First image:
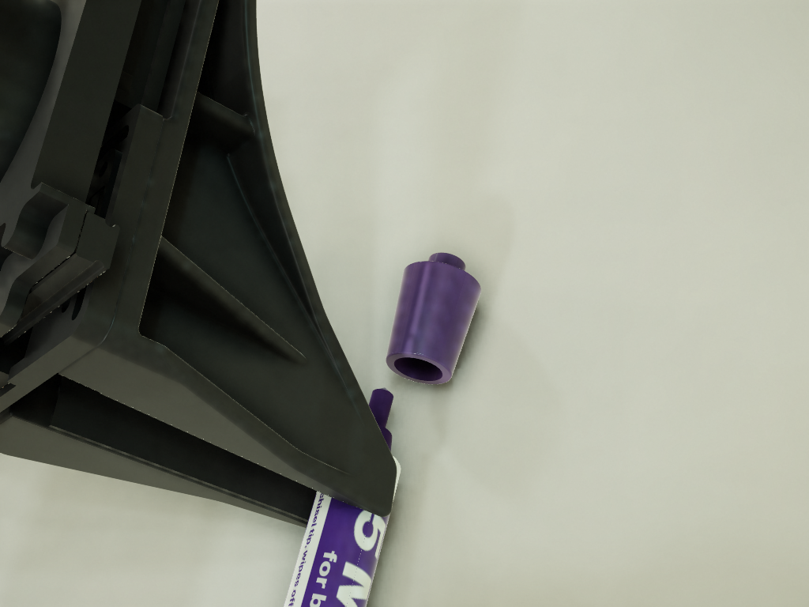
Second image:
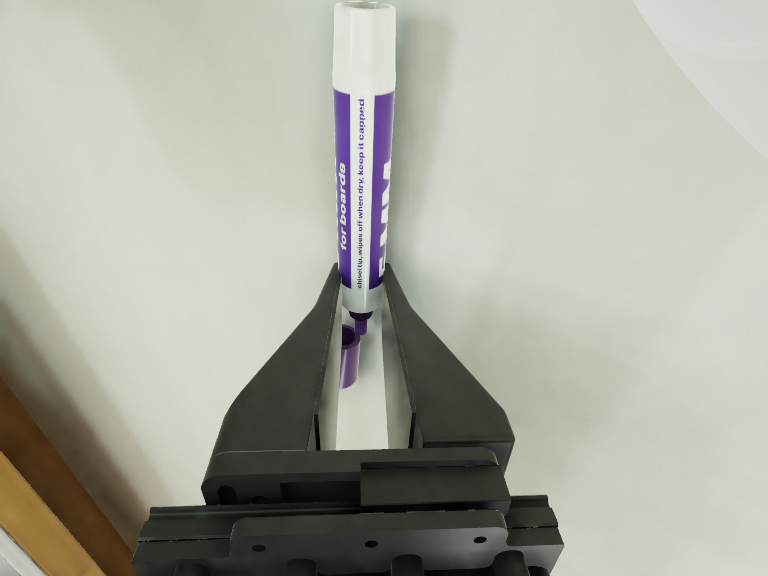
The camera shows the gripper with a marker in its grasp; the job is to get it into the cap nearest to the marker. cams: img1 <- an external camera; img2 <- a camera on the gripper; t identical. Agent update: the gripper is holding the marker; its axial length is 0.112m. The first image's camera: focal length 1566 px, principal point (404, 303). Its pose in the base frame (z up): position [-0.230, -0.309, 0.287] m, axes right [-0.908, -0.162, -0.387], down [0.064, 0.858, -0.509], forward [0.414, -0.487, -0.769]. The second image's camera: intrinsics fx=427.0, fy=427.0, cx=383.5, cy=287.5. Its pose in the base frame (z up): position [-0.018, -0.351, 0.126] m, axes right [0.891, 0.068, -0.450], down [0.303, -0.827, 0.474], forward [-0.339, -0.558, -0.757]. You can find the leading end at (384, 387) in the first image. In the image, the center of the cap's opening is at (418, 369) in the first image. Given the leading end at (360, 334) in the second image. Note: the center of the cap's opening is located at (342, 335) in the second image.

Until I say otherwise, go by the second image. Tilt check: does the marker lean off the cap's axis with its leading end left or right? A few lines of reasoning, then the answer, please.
Leading end at (360, 334)
50 mm back along its center line: (362, 228)
If it were straight, that would be at (379, 225)
The difference has a component of 16.7 px left
At about 2.99 px/mm, that's 16.7 / 2.99 = 5.6 mm
Its back end leans asin(5.6 / 50) = 6° that way, so its leading end points right
So: right
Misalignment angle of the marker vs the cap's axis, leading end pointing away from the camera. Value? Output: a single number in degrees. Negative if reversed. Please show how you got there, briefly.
If it were straight, the marker would be seen about 48° from end-on
It's seen about 44° from end-on
Its back end leans 48 - 44 = 4° closer to the camera, so its leading end points farther from the camera
So: +4
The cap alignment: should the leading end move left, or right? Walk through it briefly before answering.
Leading end at (360, 334), cap at (342, 335)
Gap along the axis ≈ 4.5 mm
Pushed straight in, it lands at (359, 342)
Its miss has a component of 17.8 px right
Scale that way ≈ 2.42 px/mm
Offset = 17.8 / 2.42 = 7.4 mm
So: left
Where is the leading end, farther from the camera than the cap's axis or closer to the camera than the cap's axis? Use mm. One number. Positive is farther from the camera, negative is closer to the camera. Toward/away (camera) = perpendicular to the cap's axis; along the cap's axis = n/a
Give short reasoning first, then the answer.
The second image: leading end at (360, 334), cap at (342, 335)
The first image: leading end at (384, 387), cap at (418, 369)
Let g be the gap along the axis, d the offset away from the second image's camera, and s the offset to the right in the second image
s ≈ 7.3 mm
In the second image it looks 1.6 mm out along the axis: 0.73 g + 0.68 d - 0.02 s = 1.6
In the first image it looks -6.2 mm across the axis (right is positive): 0.81 d - 0.59 s = -6.2
Solving: g = 4.6 mm, d = -2.3 mm
So: -2.3
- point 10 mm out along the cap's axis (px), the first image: (407, 409)
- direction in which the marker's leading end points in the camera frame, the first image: [0.22, -0.80, 0.55]
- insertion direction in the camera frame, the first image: [0.25, -0.87, 0.44]
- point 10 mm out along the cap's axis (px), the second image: (344, 317)
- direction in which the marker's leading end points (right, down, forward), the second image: [-0.04, 0.77, 0.64]
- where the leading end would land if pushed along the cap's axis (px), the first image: (389, 370)
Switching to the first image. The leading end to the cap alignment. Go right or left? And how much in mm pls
right, 6.1 mm
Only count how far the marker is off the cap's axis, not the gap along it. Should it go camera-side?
Yes.
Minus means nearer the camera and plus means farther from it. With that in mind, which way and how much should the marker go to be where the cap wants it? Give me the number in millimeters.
-4.7 mm
